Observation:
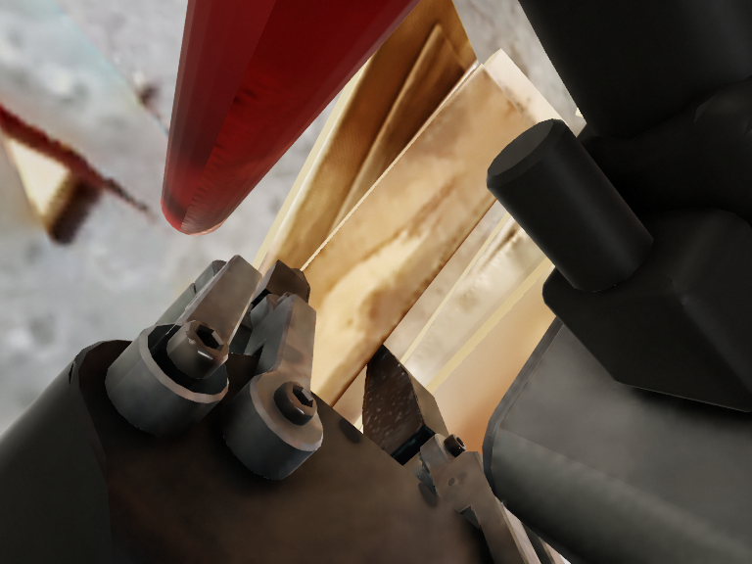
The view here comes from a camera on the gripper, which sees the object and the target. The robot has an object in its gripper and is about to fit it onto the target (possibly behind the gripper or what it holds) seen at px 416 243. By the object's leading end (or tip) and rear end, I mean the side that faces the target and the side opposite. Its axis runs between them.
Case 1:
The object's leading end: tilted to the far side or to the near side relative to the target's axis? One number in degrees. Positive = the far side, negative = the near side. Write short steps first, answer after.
If it were straight, the object would be seen about 23° from end-on
It's seen about 24° from end-on
Its rear end leans 24 - 23 = 1° to the far side, so its leading end points to the near side
So: -1
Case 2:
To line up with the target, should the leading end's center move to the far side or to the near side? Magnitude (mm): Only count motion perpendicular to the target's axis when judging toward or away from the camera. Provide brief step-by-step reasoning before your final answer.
Leading end at [380, 262], target at [416, 243]
Gap along the axis ≈ 11.3 mm
Pushed straight on, it lands at [370, 263]
Its miss has a component of 49.3 px to the near side
Scale that way ≈ 2.12 px/mm
Offset = 49.3 / 2.12 = 23.3 mm
So: 23.3 mm to the far side
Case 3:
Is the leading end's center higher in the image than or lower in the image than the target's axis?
lower
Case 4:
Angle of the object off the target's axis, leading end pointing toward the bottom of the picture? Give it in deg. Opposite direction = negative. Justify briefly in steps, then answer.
Leading end at [380, 262]
10 mm back along its center line: [391, 260]
If it were straight, that would be at [390, 260]
The difference has a component of 0.7 px toward the top of the picture
At about 2.66 px/mm, that's 0.7 / 2.66 = 0.3 mm
Its rear end leans asin(0.3 / 10) = 2° that way, so its leading end points toward the bottom of the picture
So: 2
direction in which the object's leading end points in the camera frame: [-0.39, 0.04, 0.92]
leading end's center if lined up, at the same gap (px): [429, 240]
